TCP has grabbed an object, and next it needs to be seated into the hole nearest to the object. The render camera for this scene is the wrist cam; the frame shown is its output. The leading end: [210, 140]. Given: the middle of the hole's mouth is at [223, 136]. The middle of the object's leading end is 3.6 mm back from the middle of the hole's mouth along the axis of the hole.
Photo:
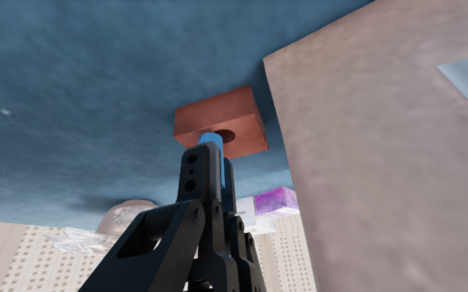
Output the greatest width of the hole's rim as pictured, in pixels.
25 px
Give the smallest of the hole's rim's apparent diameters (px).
14 px
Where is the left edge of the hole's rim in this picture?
[210, 137]
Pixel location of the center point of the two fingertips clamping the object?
[209, 164]
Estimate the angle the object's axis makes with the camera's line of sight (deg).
51°
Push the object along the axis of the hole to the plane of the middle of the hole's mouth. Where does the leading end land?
[210, 135]
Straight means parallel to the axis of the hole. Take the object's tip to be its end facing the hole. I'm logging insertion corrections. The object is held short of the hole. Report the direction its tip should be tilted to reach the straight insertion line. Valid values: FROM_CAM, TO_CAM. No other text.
TO_CAM
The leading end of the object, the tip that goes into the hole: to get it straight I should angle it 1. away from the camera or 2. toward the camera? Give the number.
2
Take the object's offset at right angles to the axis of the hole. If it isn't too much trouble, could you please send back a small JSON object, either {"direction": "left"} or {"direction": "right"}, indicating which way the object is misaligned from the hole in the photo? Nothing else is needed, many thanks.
{"direction": "left"}
